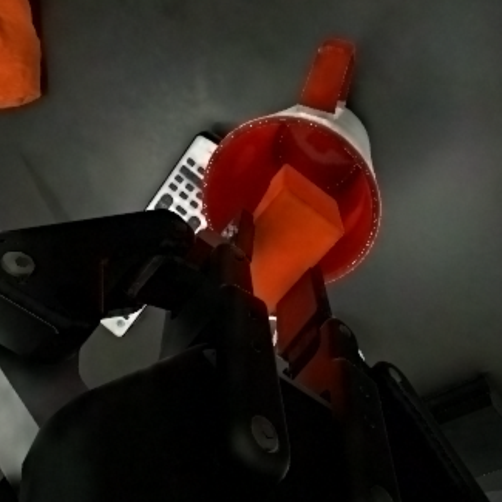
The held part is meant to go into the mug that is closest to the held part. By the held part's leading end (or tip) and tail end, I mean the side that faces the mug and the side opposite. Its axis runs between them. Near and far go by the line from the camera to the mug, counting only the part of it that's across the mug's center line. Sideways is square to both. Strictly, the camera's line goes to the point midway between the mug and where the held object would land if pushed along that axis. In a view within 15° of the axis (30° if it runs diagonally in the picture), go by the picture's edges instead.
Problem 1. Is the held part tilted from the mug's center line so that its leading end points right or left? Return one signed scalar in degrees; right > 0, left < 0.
-11

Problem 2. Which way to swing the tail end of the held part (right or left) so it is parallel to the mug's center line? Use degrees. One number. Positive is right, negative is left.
-11

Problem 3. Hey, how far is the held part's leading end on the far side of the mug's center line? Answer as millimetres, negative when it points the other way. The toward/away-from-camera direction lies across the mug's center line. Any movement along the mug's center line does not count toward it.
6

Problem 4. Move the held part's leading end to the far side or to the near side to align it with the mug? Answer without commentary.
near side
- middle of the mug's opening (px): (286, 206)
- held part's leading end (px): (269, 230)
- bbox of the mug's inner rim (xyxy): [206, 123, 372, 283]
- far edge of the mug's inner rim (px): (249, 269)
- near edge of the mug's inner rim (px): (327, 135)
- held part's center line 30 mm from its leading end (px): (265, 267)
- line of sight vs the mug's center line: 26°
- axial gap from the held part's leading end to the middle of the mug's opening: 19 mm
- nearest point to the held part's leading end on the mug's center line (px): (277, 222)
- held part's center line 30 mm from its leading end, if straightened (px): (248, 265)
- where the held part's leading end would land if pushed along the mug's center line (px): (279, 213)
